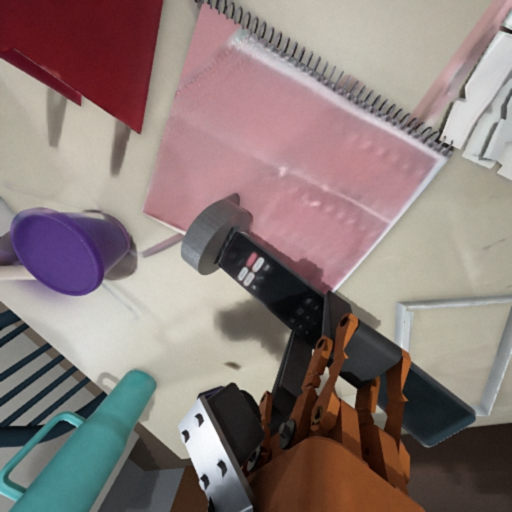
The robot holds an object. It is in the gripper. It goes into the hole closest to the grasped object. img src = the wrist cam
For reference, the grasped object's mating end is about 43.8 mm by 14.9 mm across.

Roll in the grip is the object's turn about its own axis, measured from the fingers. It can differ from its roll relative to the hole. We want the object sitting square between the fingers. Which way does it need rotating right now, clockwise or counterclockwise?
It needs rotating counterclockwise, by 5°.

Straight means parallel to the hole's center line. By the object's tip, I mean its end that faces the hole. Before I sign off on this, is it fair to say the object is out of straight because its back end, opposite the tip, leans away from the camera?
No

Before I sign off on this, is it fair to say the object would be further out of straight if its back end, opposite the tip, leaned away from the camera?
No

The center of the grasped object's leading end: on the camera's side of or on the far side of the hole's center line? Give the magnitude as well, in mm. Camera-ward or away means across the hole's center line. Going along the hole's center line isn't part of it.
Unclear from this view: somewhere between 11.0 mm to the camera's side and 2.0 mm to the far side. I'd look again from closer, or from another side.

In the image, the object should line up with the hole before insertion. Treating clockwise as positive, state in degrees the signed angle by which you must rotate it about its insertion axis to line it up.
-5°

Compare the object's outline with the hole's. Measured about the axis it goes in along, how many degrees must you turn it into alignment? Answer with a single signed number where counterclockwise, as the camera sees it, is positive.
+5 degrees

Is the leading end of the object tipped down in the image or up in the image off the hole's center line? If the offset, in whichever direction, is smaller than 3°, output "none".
none

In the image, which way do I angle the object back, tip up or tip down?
Tip down

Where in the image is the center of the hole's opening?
[226, 245]

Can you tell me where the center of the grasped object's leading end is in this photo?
[229, 247]

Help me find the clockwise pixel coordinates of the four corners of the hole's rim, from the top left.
[231, 226], [241, 224], [222, 260], [212, 265]

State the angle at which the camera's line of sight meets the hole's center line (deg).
69°

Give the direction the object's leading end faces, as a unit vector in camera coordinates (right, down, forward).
[-0.75, -0.60, 0.27]

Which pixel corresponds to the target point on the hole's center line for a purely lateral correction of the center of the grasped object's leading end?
[229, 247]

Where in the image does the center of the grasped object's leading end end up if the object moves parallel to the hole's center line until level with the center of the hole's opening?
[226, 245]
